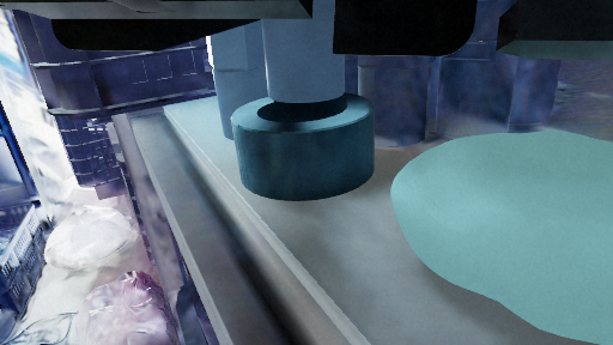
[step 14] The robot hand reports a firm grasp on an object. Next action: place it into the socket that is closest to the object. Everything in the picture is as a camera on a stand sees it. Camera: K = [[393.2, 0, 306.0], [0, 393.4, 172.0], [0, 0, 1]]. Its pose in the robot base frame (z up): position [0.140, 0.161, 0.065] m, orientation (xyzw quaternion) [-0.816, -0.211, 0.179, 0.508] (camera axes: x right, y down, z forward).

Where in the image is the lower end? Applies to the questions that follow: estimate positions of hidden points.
(306, 94)
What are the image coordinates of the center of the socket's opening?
(302, 108)
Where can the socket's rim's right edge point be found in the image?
(347, 104)
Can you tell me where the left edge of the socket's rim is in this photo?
(256, 112)
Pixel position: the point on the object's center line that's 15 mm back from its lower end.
(304, 56)
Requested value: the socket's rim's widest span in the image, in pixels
91
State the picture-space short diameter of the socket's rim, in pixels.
25
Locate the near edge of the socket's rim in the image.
(302, 121)
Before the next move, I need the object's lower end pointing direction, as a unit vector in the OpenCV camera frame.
[0.06, 0.92, 0.39]
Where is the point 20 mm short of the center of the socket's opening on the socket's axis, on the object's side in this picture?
(297, 53)
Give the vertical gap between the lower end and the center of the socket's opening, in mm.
1.4
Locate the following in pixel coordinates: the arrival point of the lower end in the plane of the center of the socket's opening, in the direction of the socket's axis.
(306, 98)
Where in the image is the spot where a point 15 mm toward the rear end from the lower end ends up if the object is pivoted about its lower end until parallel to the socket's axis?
(303, 56)
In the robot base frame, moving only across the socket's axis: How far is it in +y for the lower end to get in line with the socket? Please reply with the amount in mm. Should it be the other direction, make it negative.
-13.2
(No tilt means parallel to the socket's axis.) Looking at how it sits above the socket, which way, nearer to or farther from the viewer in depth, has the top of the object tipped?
Away from the viewer
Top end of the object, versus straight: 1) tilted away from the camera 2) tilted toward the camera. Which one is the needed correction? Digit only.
2
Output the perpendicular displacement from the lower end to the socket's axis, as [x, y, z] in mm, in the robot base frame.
[6.0, -13.2, 0.0]
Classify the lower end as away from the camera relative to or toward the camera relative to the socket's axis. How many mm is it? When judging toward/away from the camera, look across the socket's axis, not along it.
14.4 mm away
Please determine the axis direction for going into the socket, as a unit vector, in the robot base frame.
[0.00, 0.00, -1.00]
